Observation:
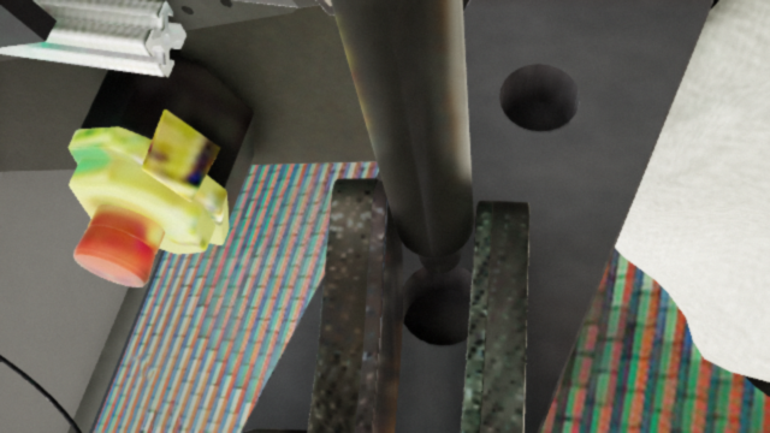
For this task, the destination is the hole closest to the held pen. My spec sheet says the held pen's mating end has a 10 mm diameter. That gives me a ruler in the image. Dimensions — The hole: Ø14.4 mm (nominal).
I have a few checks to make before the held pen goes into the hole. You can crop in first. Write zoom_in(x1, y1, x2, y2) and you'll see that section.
zoom_in(320, 100, 650, 430)
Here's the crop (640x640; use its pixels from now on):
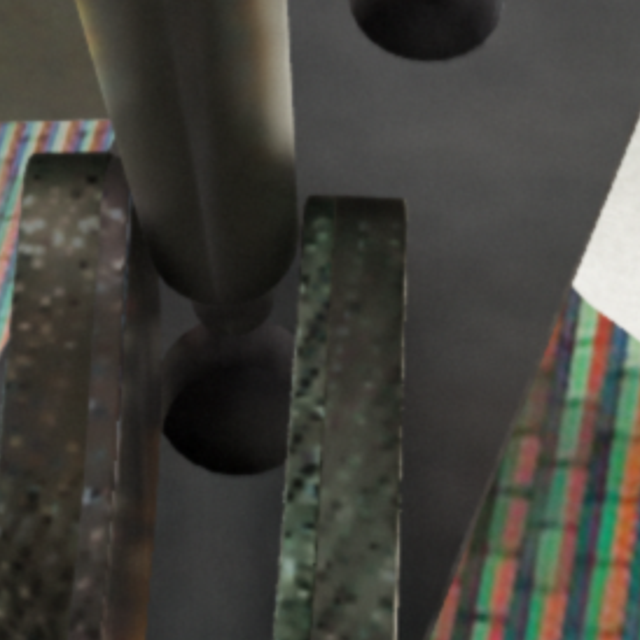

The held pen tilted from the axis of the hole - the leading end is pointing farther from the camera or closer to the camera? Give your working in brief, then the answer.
If it were straight, the held pen would be seen about 22° from end-on
It's seen about 19° from end-on
Its back end leans 22 - 19 = 3° closer to the camera, so its leading end points farther from the camera
=> Farther

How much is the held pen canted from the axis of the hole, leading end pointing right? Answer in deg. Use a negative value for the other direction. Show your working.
Leading end at [232, 296]
30 mm back along its center line: [204, 126]
If it were straight, that would be at [223, 99]
The difference has a component of 19.7 px left
At about 17.55 px/mm, that's 19.7 / 17.55 = 1.1 mm
Its back end leans asin(1.1 / 30) = 2° that way, so its leading end points right
=> 2

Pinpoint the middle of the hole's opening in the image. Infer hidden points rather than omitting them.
[238, 394]

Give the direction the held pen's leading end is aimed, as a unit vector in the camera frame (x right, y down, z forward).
[0.11, 0.36, 0.93]

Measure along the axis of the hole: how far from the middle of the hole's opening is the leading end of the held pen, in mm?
22.3 mm

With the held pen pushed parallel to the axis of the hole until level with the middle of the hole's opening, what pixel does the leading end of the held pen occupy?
[237, 395]
